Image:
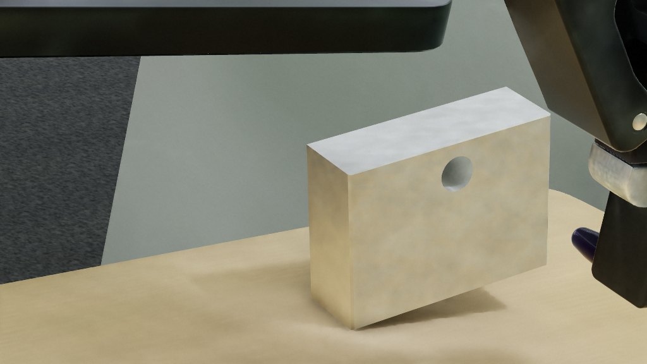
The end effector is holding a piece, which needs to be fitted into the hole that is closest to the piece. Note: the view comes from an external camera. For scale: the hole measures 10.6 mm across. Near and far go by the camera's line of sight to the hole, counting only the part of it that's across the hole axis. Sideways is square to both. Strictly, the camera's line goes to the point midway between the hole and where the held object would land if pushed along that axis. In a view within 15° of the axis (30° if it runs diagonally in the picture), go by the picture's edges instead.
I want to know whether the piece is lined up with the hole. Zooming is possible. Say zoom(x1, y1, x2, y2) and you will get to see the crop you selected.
zoom(417, 80, 647, 310)
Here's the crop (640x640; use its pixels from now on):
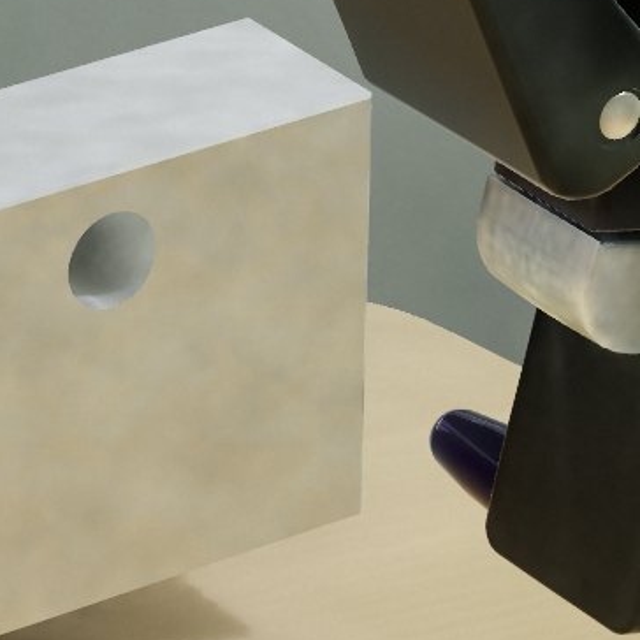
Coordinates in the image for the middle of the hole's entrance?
(112, 260)
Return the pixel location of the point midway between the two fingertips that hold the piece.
(623, 576)
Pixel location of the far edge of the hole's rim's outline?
(144, 282)
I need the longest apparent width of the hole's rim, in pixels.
106
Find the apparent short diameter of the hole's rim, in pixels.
78
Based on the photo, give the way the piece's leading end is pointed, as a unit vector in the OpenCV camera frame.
[-0.51, -0.39, 0.77]
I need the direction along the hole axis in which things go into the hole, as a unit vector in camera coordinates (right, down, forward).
[-0.52, -0.39, 0.77]
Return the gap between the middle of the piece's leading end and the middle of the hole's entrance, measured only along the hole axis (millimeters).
53.5
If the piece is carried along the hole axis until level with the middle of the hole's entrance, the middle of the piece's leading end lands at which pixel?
(124, 214)
